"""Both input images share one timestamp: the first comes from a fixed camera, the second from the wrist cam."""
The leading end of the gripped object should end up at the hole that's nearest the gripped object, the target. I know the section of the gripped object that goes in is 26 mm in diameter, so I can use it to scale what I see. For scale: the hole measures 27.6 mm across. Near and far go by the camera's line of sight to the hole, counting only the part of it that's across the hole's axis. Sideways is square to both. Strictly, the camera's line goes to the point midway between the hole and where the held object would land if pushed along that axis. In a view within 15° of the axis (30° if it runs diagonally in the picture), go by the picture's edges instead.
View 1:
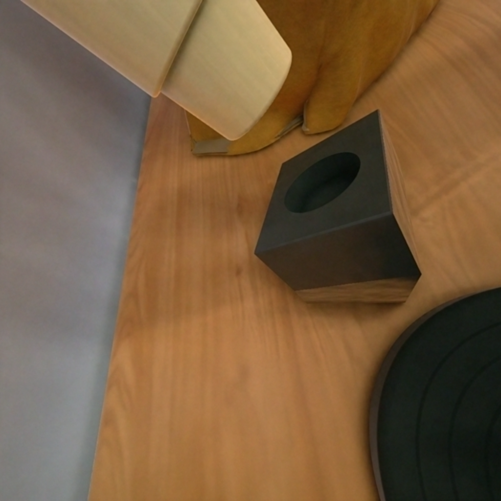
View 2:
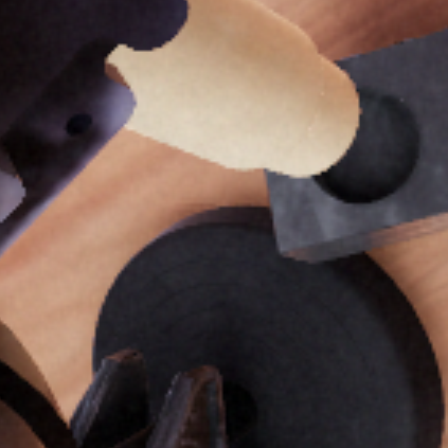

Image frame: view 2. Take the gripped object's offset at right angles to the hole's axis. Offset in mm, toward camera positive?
-2 mm

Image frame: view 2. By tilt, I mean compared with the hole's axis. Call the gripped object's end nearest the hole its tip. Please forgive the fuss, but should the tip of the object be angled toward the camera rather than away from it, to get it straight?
No
